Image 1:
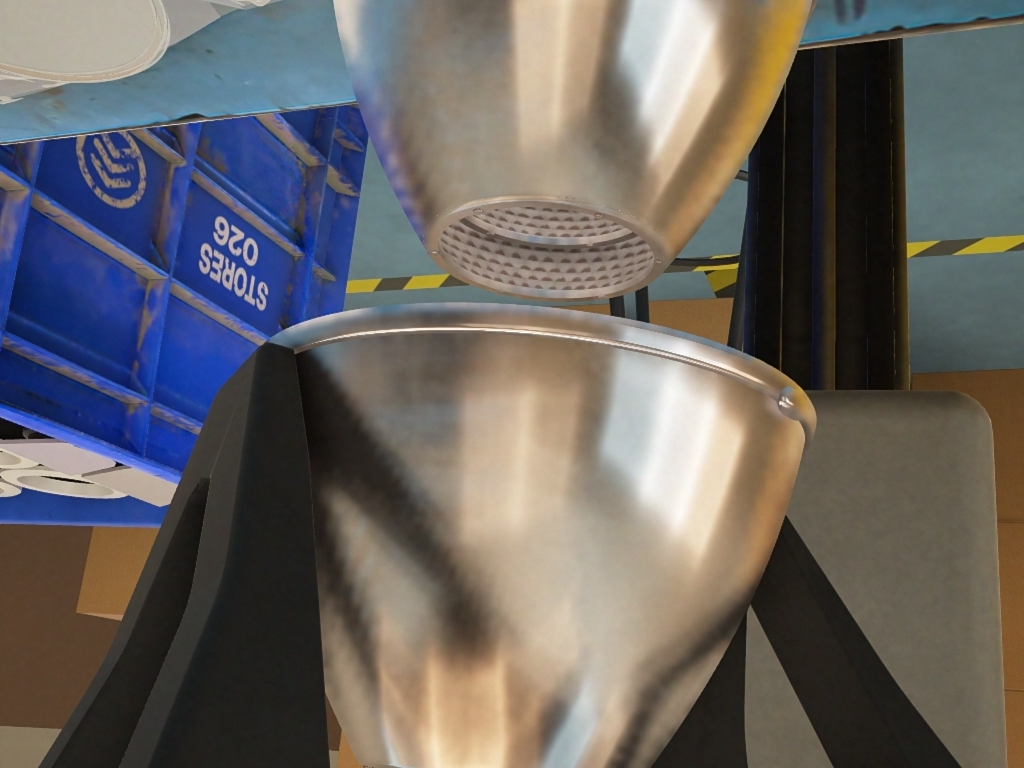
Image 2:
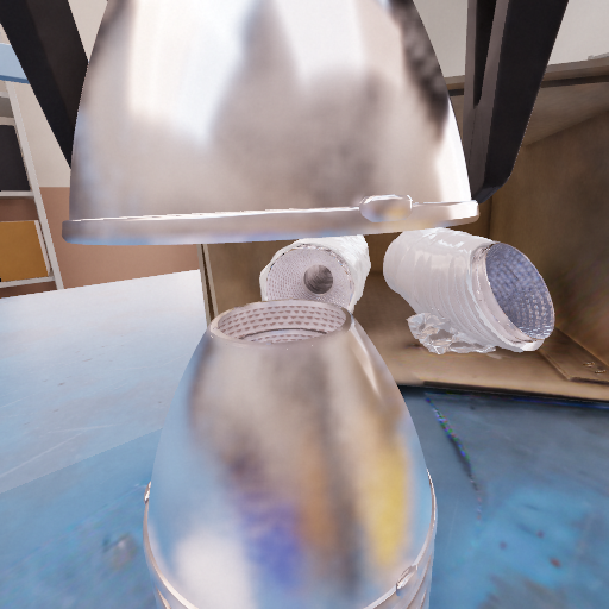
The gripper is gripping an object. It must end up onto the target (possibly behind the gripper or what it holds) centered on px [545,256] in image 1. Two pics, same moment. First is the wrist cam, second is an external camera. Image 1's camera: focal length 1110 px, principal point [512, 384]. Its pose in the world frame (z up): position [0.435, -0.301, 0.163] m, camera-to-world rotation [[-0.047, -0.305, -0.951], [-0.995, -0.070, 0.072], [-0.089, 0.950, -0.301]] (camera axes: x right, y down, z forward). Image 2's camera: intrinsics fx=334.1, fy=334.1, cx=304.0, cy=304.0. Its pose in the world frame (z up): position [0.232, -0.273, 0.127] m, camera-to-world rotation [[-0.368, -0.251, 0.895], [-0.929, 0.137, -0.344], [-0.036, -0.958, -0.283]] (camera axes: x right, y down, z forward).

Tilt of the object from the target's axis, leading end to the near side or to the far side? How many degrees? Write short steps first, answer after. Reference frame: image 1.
If it were straight, the object would be seen about 74° from end-on
It's seen about 73° from end-on
Its rear end leans 74 - 73 = 1° to the near side, so its leading end points to the far side
=> Far side, 1°

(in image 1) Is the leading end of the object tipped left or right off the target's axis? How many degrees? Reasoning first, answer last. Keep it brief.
Leading end at [529, 410]
30 mm back along its center line: [507, 647]
If it were straight, that would be at [508, 647]
The difference has a component of 1.6 px left
At about 8.29 px/mm, that's 1.6 / 8.29 = 0.2 mm
Its rear end leans asin(0.2 / 30) = 0° that way
=> 0°

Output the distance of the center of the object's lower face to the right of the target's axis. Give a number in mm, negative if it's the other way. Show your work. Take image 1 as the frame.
Leading end at [529, 410], target at [545, 256]
Gap along the axis ≈ 20.4 mm
Pushed straight on, it lands at [542, 265]
Its miss has a component of 2.3 px left
Scale that way ≈ 7.5 px/mm
Offset = 2.3 / 7.5 = 0.3 mm
=> -0.3
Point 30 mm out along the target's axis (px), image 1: [526, 478]
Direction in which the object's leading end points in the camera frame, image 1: [0.09, -0.95, 0.31]
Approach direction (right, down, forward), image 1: [0.09, -0.95, 0.30]
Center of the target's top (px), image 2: [282, 317]
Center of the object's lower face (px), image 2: [278, 225]
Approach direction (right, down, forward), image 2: [0.04, 0.96, 0.28]
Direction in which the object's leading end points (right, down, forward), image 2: [0.05, 0.96, 0.27]
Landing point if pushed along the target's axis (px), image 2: [284, 321]
